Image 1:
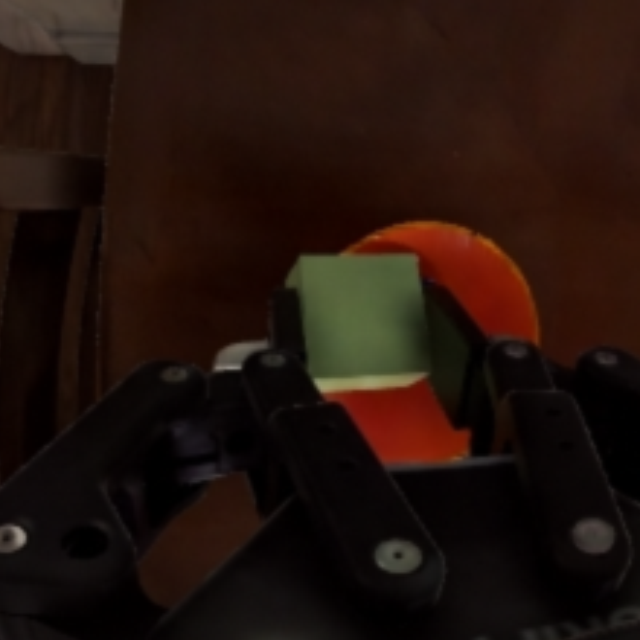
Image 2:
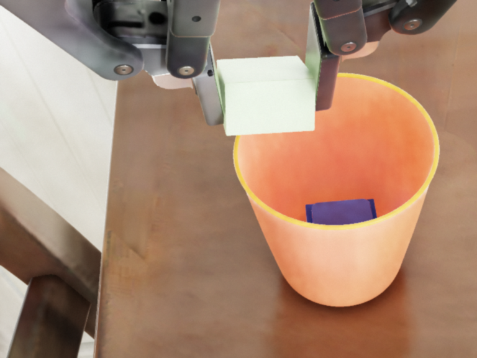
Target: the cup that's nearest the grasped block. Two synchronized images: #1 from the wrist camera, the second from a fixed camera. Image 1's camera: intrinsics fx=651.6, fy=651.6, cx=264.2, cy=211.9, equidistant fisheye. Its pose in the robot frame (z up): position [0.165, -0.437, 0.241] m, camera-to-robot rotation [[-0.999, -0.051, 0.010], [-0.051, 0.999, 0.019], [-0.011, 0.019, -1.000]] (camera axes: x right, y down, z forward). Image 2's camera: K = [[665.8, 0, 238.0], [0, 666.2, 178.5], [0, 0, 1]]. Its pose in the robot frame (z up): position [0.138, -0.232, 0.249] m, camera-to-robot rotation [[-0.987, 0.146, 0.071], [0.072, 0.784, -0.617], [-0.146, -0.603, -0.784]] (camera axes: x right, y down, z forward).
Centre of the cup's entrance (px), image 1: (421, 350)
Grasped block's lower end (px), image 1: (346, 333)
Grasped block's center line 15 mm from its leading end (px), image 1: (362, 318)
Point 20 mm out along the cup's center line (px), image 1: (437, 366)
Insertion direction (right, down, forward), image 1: [0.01, -0.02, 1.00]
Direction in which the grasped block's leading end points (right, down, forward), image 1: [-0.16, 0.43, 0.89]
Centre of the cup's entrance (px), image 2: (333, 144)
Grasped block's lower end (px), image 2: (264, 118)
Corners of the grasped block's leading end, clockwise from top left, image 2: (218, 107), (297, 102), (314, 130), (226, 136)
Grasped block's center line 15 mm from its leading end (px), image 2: (263, 79)
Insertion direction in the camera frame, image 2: [0.15, 0.60, 0.78]
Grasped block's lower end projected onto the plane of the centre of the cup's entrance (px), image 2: (267, 140)
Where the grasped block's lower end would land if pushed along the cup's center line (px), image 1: (341, 325)
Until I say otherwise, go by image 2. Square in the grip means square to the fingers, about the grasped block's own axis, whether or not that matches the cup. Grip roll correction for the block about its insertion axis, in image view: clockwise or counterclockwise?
clockwise
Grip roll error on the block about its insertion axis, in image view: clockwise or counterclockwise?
counterclockwise
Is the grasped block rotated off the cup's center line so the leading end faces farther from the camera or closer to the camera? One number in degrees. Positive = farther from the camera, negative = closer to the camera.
-28
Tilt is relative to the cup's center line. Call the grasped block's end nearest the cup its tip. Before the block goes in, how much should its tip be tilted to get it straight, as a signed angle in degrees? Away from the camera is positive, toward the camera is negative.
+28°
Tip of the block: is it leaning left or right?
Left.
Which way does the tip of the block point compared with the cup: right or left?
Left
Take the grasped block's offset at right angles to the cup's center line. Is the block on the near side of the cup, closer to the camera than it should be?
No
